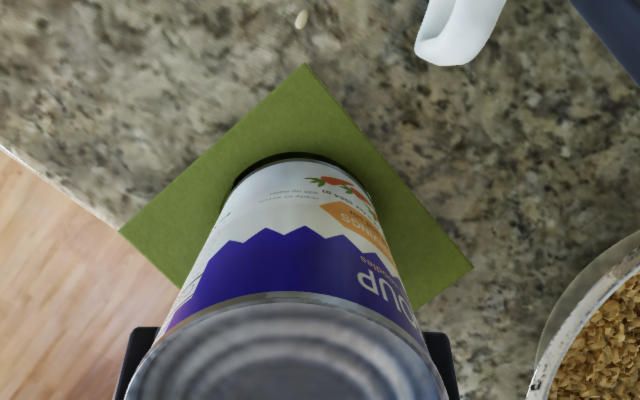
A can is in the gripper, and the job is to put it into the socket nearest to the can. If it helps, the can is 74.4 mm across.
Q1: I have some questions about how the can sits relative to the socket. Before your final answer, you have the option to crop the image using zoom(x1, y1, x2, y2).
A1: zoom(130, 30, 500, 400)
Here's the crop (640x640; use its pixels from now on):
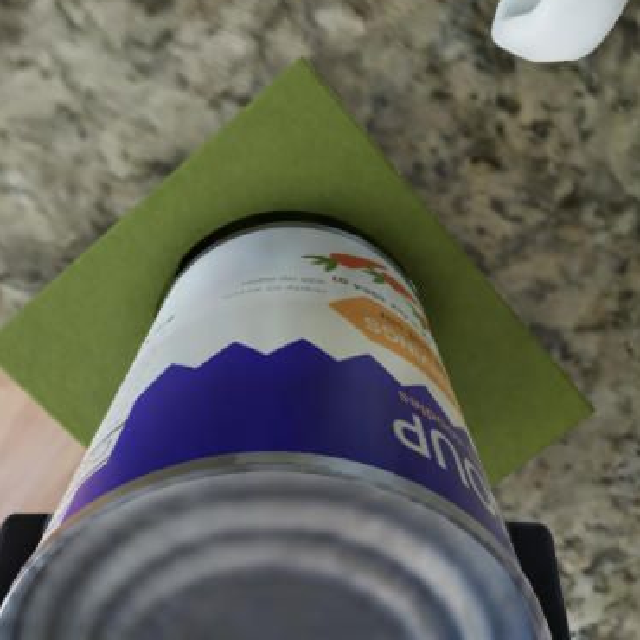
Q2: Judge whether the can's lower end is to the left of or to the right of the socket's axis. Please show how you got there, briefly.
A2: Leading end at [293, 356], socket at [289, 346]
Gap along the axis ≈ 5.5 mm
Pushed straight in, it lands at [293, 349]
Its miss has a component of 3.8 px right
Scale that way ≈ 3.64 px/mm
Offset = 3.8 / 3.64 = 1.0 mm
Answer: right
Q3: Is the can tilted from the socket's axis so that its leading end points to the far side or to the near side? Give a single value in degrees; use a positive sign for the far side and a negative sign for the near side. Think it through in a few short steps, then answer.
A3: If it were straight, the can would be seen about 21° from end-on
It's seen about 24° from end-on
Its back end leans 24 - 21 = 3° to the far side, so its leading end points to the near side
Answer: -3
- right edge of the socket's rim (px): [426, 355]
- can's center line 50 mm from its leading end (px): [287, 456]
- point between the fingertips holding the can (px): [284, 494]
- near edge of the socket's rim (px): [299, 210]
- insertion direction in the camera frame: [-0.02, -0.29, 0.96]
